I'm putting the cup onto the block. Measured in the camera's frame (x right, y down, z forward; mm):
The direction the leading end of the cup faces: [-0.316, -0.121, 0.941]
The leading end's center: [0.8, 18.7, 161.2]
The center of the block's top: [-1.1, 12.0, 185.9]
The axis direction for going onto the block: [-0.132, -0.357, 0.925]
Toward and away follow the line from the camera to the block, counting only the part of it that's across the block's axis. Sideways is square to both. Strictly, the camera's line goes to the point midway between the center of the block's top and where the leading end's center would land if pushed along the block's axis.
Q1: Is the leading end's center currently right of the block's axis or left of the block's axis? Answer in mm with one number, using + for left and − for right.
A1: 0.7

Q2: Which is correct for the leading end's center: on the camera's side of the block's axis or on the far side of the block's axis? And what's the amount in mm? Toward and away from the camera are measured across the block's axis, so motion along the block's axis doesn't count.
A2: camera's side, 2.9 mm

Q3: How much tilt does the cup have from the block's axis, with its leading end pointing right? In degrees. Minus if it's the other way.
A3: -14

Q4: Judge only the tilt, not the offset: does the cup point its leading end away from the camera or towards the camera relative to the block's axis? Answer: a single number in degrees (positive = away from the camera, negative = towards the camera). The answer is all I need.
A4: 10
